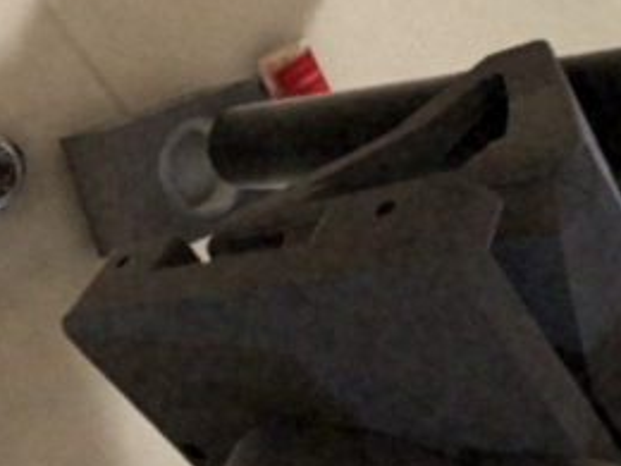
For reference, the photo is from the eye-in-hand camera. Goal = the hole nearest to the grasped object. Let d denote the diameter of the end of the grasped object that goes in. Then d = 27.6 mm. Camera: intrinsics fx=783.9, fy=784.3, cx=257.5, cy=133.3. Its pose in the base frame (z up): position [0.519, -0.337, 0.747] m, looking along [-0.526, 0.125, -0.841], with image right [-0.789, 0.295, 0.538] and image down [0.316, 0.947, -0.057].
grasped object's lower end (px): (241, 147)
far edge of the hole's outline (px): (242, 164)
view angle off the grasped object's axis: 34°
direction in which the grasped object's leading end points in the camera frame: [-0.58, 0.06, 0.81]
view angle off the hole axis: 29°
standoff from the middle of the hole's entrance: 3.8 mm
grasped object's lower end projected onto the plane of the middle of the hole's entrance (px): (235, 147)

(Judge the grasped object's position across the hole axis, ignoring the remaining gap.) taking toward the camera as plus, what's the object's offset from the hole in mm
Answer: -12.5 mm

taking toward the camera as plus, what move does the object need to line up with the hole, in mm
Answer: +12.5 mm

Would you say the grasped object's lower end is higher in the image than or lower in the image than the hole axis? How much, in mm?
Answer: higher, 5.9 mm

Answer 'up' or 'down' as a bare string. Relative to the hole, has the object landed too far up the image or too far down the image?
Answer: up

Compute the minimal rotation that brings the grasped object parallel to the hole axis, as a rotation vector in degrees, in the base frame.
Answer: [1, 3, 0]

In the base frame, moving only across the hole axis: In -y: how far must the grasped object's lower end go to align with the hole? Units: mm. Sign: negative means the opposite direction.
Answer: -2.2

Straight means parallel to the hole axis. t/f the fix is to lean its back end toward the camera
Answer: true

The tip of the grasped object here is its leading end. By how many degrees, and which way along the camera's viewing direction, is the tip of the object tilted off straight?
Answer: 3° toward the camera

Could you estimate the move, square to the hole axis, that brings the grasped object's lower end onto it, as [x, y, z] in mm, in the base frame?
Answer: [13.6, 2.2, 0.0]

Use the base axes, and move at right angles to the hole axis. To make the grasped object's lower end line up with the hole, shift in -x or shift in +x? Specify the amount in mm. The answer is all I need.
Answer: +x, 13.6 mm
